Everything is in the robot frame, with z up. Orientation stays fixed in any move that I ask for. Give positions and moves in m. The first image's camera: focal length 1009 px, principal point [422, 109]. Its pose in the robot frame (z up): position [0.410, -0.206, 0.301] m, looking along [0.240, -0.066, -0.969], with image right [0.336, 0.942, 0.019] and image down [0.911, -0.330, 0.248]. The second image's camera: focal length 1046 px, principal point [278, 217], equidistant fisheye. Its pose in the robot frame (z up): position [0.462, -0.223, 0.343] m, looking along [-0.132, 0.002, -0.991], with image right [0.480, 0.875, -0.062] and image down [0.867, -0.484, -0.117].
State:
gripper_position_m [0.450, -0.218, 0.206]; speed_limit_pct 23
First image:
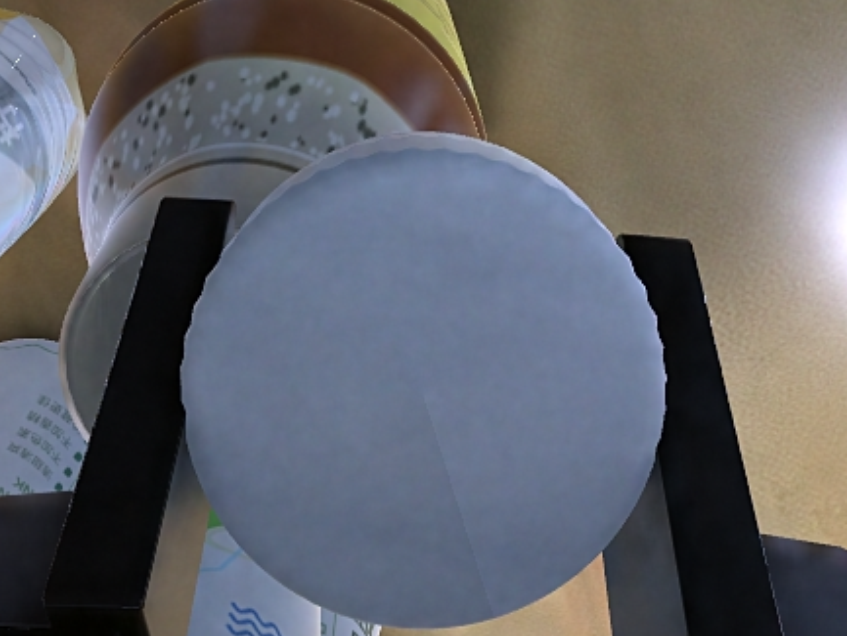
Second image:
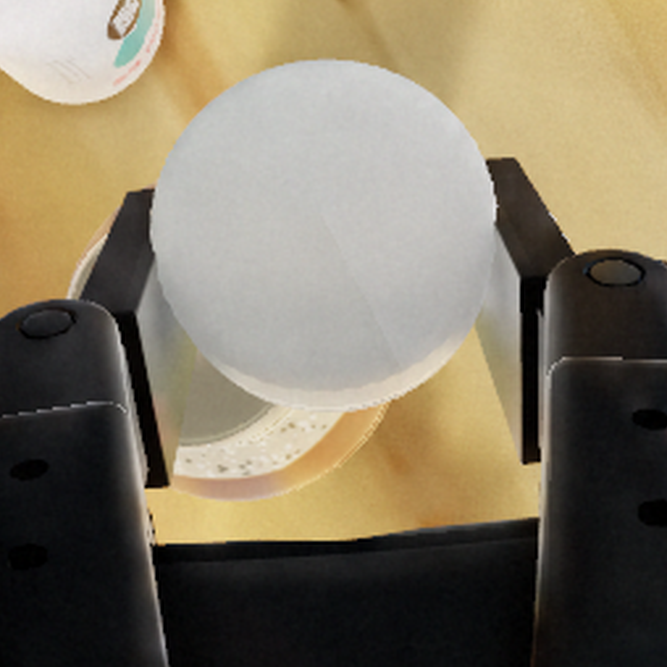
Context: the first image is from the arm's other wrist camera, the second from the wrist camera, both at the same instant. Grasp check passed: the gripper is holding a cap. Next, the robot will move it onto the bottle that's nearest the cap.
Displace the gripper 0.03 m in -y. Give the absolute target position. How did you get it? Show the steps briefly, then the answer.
Now at [0.450, -0.218, 0.206]
Move by [0.000, -0.030, 0.000]
x: 0.450 + 0.000 = 0.450
y: -0.218 - 0.030 = -0.248
z: 0.206 + 0.000 = 0.206
Final answer: [0.450, -0.248, 0.206]
